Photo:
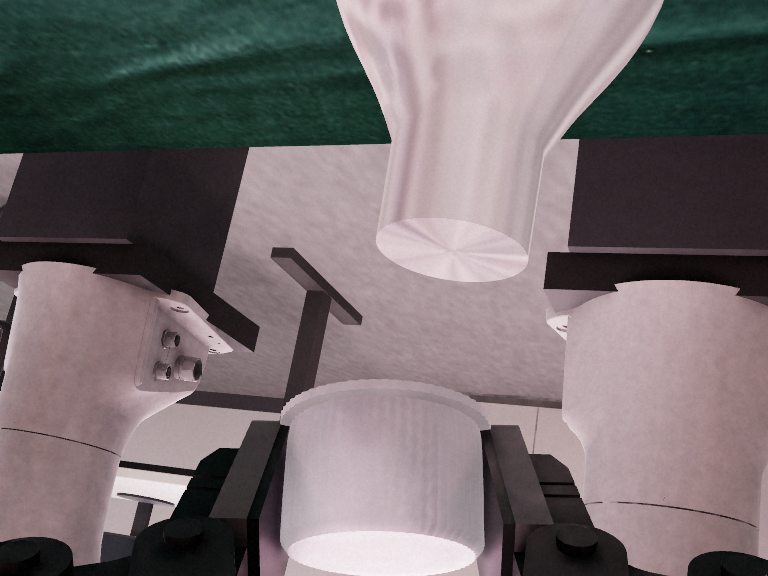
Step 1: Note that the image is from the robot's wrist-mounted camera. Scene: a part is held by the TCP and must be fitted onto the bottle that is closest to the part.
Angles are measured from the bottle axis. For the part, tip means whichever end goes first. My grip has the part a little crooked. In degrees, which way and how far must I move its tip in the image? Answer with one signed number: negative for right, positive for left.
-8°
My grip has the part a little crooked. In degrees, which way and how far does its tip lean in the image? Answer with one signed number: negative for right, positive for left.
8°
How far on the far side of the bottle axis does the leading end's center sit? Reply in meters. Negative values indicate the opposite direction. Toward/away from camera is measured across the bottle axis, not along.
+0.0065
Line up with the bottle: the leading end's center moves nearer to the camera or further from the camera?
Nearer
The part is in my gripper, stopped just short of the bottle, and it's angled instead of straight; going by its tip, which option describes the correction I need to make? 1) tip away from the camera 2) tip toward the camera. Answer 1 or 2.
2
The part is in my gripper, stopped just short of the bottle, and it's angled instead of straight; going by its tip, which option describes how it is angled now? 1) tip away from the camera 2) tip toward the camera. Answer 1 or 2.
1
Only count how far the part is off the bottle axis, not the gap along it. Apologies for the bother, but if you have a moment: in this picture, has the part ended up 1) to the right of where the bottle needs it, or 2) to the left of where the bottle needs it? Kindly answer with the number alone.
2
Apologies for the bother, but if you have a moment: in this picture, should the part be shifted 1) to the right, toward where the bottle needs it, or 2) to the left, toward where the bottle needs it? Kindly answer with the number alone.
1
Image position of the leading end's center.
(385, 421)
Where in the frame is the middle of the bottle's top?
(451, 252)
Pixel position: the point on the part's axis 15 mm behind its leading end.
(382, 511)
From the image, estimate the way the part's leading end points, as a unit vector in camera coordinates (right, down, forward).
[0.03, -0.87, 0.50]
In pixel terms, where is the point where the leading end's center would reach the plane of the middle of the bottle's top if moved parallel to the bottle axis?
(412, 260)
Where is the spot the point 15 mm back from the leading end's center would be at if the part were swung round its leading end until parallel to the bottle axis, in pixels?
(369, 512)
